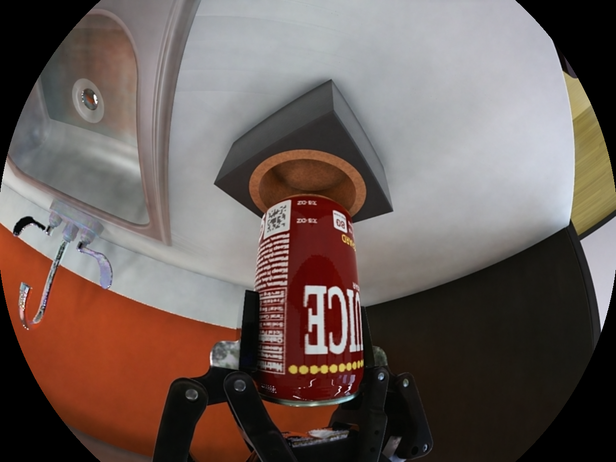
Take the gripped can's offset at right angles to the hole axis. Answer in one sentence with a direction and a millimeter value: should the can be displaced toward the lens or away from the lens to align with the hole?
It should be displaced 17.3 mm toward the lens.

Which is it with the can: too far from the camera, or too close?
Too far from the camera, 17.3 mm.

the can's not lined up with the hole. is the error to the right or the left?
to the right

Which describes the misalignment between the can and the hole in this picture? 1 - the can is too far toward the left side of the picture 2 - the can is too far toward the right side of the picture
2

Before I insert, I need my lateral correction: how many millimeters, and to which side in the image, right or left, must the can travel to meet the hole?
1.0 mm, left

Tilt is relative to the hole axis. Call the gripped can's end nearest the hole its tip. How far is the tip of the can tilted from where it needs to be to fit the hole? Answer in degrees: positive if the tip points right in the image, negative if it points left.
-4°
